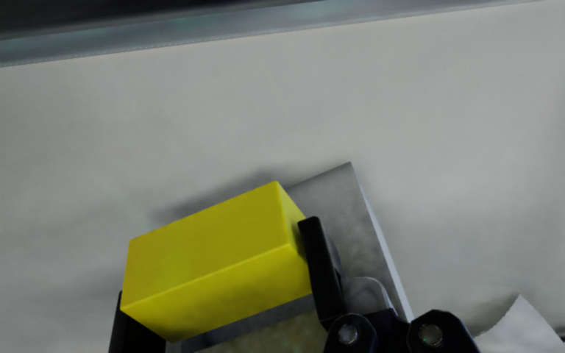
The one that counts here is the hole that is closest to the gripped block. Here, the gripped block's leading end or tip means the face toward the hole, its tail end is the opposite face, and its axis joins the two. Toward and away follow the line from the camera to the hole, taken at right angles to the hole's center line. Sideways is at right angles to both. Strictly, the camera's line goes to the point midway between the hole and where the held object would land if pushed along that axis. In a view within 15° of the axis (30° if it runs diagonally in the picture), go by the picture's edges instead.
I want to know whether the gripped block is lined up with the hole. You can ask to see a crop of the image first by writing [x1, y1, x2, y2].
[130, 53, 430, 353]
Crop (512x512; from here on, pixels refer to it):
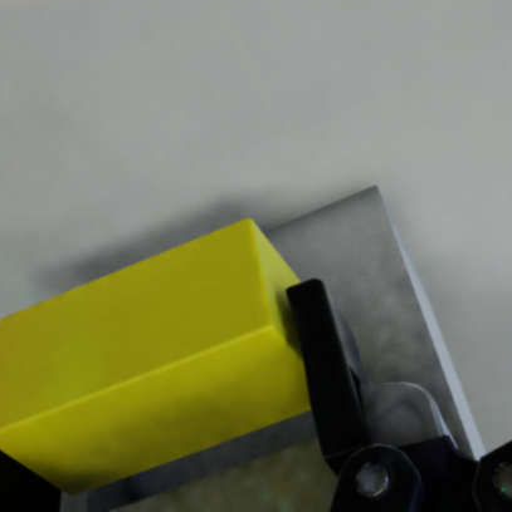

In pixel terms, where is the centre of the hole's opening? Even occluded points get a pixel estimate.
(210, 413)

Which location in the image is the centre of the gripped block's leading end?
(194, 393)

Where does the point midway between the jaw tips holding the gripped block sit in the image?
(166, 342)

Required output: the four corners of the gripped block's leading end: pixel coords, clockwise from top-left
(75, 385), (313, 293), (340, 403), (68, 499)

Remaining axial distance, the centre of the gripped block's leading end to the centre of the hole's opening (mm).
7.9 mm

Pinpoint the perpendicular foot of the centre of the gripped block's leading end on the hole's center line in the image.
(193, 394)

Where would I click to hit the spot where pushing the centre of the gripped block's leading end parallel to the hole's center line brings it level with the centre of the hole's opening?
(211, 413)

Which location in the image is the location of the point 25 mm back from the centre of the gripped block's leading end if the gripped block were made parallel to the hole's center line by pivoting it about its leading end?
(135, 323)

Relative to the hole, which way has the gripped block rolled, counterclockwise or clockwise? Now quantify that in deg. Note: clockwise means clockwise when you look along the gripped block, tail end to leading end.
0°

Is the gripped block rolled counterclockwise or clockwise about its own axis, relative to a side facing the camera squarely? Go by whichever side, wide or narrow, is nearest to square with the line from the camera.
clockwise

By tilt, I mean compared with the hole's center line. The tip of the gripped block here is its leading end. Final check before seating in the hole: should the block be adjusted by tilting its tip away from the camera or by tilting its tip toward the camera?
It should be adjusted by tilting its tip 4° toward the camera.

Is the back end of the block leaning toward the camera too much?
Yes

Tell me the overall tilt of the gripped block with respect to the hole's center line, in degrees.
4°
